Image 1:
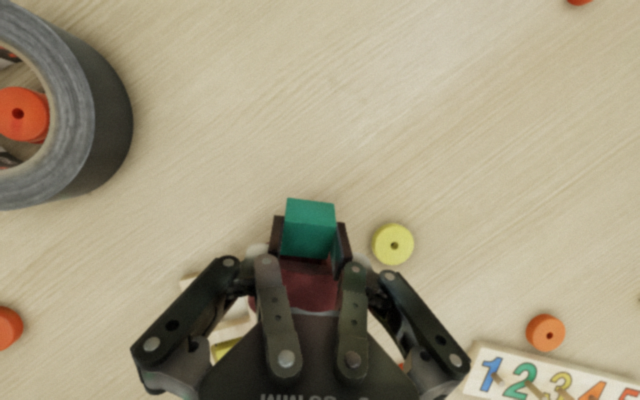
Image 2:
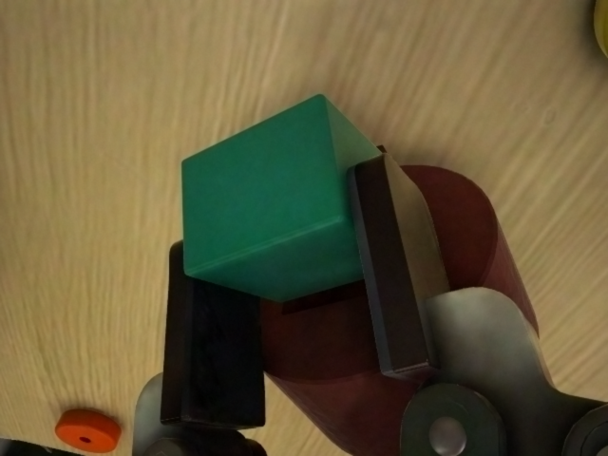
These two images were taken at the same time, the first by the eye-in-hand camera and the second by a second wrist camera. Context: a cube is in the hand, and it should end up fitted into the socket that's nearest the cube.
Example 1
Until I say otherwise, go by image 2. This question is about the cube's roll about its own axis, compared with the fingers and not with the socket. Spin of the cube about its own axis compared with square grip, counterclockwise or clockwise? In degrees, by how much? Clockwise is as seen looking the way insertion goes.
clockwise, 1 degree
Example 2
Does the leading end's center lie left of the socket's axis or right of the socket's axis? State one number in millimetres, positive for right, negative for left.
-0.5
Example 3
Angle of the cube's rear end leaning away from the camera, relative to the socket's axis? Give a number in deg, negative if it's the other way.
-25
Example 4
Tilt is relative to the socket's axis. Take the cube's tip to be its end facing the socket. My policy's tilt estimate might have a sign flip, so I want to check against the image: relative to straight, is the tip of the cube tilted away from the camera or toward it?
The tip is tilted away from the camera.
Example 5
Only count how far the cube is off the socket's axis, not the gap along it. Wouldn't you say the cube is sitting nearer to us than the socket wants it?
Yes
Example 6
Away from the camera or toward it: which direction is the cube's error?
Toward the camera.
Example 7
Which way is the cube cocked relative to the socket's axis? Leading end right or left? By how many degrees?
right, 14 degrees
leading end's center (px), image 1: (303, 244)
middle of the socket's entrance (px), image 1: (301, 255)
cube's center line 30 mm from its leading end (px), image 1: (310, 213)
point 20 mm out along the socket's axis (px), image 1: (306, 229)
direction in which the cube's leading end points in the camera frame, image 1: [-0.18, 0.79, 0.59]
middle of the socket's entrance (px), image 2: (352, 256)
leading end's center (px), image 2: (335, 234)
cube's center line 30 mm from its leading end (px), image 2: (256, 189)
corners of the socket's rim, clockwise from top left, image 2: (296, 238), (421, 199), (425, 280), (280, 316)
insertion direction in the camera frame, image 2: [0.48, 0.69, 0.54]
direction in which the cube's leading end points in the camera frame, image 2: [0.52, 0.28, 0.80]
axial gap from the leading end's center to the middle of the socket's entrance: 8.6 mm
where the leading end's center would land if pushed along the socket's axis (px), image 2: (351, 258)
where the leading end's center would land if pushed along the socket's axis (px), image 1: (301, 256)
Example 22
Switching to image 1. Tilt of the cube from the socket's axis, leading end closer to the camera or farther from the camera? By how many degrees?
farther, 28 degrees
